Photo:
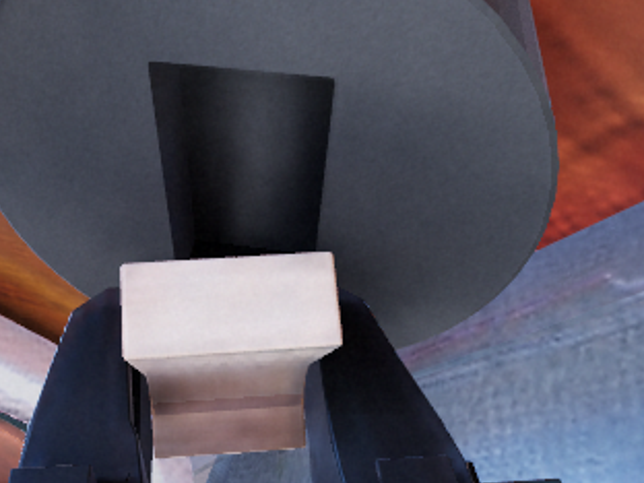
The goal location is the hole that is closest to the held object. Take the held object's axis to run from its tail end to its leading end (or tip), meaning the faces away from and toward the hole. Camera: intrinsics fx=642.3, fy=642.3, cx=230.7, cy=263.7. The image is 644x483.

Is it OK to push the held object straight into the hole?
Not yet. Swing the held object's tail end 18 degrees left and 25 degrees closer to the camera, pivoting on its leading end. Roll it 5 degrees counterclockwise, as seen from its tail end. Shift the held object 1 mm left and 5 mm closer to the camera. Then push it straight in.

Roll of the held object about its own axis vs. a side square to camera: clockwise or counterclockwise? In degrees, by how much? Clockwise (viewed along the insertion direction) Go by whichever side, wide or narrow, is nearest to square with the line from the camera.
Clockwise, 2 degrees
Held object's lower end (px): (222,297)
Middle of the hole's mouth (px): (241,206)
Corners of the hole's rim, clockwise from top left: (147,60), (335,77), (308,310), (179,291)
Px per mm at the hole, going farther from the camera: 3.6
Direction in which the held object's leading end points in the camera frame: [-0.07, -0.97, 0.24]
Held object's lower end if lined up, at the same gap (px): (221,279)
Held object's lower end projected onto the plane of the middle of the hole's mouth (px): (241,224)
